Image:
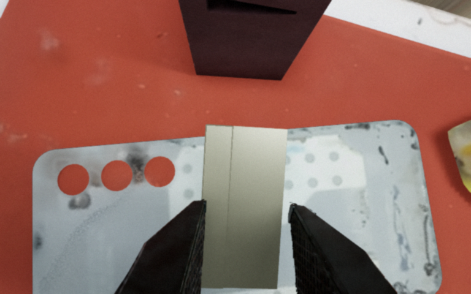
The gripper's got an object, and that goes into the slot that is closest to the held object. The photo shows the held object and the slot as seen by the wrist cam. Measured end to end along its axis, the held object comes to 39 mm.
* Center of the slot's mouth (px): (251, 9)
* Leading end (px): (247, 126)
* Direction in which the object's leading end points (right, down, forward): [0.06, -1.00, -0.03]
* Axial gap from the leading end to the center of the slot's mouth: 31.1 mm
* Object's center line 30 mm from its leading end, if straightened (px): (241, 259)
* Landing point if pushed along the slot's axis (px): (252, 5)
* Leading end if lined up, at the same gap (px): (247, 127)
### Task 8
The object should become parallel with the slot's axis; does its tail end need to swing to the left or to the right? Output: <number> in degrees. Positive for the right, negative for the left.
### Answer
1
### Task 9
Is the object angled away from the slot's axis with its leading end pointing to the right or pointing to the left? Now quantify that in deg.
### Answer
Right, 1°
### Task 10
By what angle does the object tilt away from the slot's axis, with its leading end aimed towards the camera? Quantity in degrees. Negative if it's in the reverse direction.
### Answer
9
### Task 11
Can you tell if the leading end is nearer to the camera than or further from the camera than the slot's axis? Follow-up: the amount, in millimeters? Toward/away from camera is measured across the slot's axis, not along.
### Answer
Nearer, 1.6 mm
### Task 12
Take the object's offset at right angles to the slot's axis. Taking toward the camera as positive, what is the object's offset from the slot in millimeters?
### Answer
1.6 mm
